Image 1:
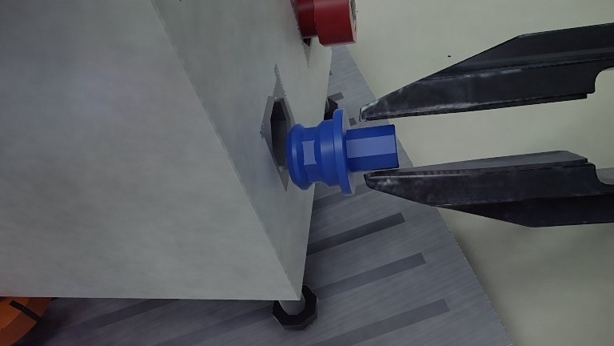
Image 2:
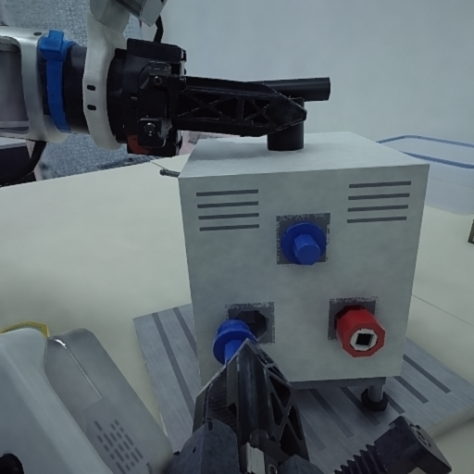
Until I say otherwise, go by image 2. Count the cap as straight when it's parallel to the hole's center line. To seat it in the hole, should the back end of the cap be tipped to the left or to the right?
left

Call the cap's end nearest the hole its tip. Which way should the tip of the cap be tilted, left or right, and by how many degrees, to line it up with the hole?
Right, 4 degrees

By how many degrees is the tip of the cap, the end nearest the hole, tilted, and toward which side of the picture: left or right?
4° to the left

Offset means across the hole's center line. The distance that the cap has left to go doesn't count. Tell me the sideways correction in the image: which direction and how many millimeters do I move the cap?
Right, 9.9 mm

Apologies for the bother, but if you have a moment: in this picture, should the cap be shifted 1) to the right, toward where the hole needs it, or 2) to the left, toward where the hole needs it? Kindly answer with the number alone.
1
